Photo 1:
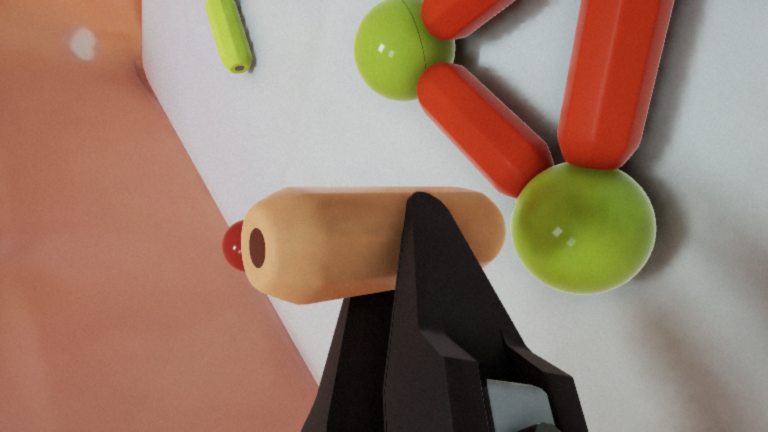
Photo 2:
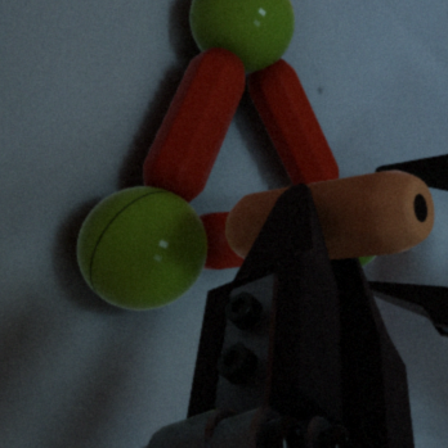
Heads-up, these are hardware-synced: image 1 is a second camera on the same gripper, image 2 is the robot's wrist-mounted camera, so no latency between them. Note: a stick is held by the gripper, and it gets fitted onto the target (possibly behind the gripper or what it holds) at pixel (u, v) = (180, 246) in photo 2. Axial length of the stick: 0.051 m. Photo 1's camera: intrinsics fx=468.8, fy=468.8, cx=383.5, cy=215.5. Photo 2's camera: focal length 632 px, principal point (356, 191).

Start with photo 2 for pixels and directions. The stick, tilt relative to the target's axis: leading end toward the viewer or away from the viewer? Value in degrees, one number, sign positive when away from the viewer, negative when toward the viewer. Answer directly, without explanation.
-7
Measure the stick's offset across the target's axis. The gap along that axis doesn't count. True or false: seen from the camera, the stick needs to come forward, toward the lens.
True
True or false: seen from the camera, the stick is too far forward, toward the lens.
False
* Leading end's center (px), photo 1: (482, 229)
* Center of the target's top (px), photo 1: (541, 241)
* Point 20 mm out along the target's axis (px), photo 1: (486, 260)
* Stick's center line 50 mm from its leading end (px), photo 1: (260, 248)
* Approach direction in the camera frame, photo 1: [0.78, -0.17, 0.60]
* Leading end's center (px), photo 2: (242, 230)
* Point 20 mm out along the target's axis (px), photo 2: (228, 244)
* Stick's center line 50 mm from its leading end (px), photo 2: (418, 208)
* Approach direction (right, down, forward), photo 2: [-0.76, 0.08, 0.64]
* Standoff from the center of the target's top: 18.5 mm
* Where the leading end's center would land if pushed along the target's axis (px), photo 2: (197, 233)
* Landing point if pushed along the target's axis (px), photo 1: (533, 214)
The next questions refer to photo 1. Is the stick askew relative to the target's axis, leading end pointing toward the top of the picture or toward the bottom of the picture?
Down
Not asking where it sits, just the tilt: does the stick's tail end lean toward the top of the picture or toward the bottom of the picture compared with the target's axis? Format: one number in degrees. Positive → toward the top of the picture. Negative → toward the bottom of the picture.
8
